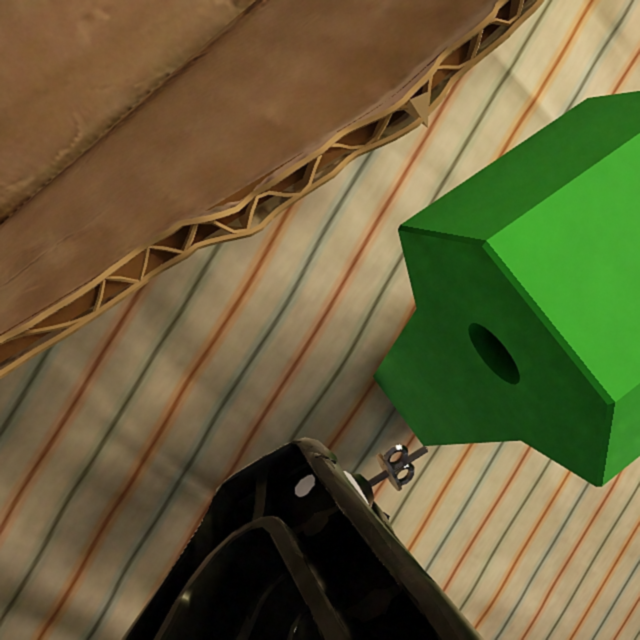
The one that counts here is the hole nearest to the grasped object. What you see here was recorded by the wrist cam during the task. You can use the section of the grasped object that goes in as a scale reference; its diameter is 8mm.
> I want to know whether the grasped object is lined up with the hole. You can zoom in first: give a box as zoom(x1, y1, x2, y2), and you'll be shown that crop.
zoom(290, 230, 640, 580)
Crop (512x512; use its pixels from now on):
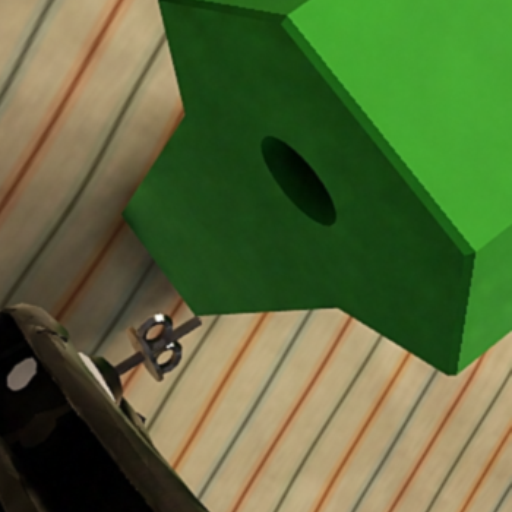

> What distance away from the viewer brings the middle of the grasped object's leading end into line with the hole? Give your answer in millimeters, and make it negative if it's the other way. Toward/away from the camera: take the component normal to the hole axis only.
0

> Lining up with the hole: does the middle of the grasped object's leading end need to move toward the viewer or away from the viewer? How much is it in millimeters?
0 mm

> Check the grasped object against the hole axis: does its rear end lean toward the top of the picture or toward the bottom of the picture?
up

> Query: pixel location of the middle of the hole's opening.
x=297, y=181

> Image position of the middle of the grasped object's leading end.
x=200, y=318

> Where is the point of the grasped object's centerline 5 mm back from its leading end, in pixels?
x=147, y=352

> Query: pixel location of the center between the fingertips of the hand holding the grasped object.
x=12, y=394

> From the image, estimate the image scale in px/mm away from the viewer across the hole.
4.1

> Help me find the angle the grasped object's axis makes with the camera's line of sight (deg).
78°

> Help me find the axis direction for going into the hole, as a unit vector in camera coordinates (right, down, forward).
[0.81, -0.56, 0.17]

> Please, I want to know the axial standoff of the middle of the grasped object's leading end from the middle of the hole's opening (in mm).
13 mm

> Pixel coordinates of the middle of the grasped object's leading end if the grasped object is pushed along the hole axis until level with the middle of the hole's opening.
x=331, y=220

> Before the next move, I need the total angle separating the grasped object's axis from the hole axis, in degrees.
5°
